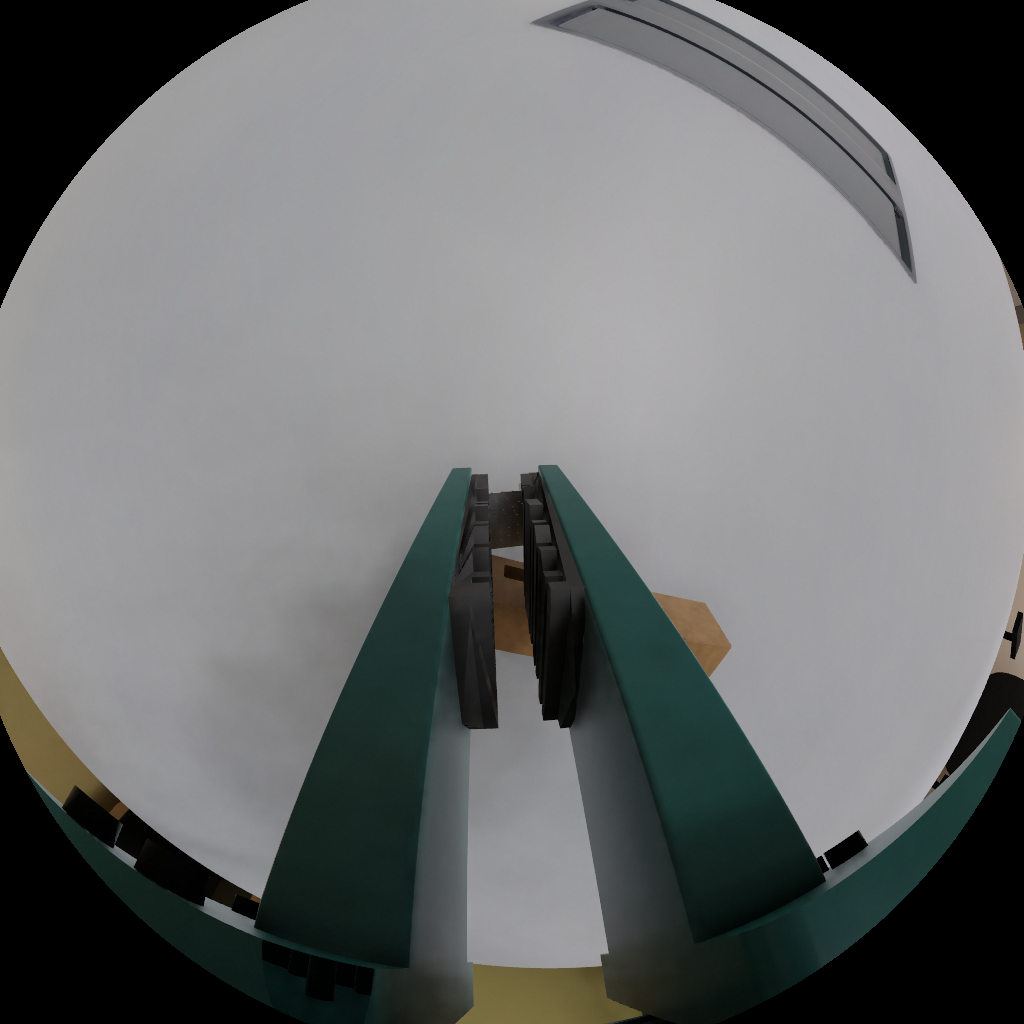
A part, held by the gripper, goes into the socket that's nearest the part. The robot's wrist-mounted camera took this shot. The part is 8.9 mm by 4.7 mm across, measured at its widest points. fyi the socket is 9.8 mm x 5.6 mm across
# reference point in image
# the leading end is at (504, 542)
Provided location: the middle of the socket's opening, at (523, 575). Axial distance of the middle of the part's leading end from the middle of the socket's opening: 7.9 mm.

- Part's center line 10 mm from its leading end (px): (503, 502)
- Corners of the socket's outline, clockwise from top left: (504, 564), (541, 573), (543, 586), (503, 577)
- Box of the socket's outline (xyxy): [503, 564, 543, 586]
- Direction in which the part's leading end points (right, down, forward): [0.02, 0.91, 0.42]
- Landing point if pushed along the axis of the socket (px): (495, 570)
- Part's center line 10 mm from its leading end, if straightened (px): (516, 504)

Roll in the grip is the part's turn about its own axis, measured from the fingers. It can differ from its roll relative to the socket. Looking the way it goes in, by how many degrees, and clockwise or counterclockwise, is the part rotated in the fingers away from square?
It's rotated 9° counterclockwise away from square.

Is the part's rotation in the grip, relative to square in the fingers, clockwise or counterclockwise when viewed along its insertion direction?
Counterclockwise

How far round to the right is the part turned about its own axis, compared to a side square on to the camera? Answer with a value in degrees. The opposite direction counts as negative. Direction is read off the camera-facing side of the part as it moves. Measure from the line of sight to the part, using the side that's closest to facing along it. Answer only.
10

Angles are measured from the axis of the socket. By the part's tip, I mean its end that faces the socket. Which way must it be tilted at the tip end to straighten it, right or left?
left

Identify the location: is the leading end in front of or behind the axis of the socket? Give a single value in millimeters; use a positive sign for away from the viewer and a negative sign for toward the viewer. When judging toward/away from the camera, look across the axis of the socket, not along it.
-1.8

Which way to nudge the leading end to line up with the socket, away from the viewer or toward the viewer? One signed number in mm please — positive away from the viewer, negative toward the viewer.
1.8

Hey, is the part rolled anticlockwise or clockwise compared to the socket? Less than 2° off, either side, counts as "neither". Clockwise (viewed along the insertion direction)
Anticlockwise

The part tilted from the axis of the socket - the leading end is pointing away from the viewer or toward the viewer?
Away
